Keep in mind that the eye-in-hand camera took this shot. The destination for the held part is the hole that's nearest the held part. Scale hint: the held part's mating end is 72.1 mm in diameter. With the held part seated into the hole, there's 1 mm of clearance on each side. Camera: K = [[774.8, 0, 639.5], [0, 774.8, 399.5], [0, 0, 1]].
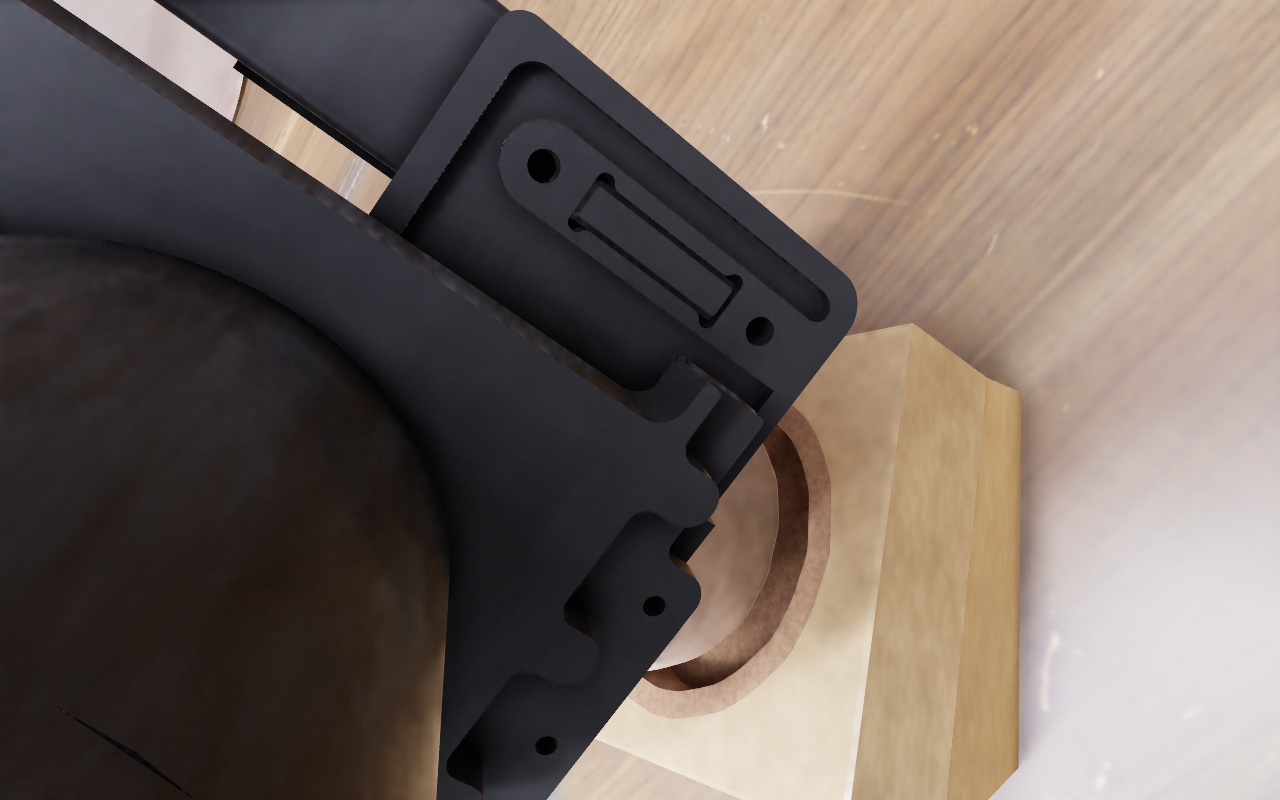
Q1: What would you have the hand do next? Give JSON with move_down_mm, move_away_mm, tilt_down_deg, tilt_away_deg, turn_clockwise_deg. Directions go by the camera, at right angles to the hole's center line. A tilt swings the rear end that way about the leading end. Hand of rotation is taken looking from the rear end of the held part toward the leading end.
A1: {"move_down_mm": 0.5, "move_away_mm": -3.9, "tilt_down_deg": -1, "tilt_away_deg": 18, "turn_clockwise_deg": 0}

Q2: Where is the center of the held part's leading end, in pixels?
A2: [650, 521]

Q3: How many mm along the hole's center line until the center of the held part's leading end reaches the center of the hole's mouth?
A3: 12.2 mm

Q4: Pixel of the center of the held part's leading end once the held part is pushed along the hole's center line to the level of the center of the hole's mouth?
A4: [685, 534]

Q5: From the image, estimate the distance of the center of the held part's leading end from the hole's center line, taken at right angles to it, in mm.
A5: 4.0 mm
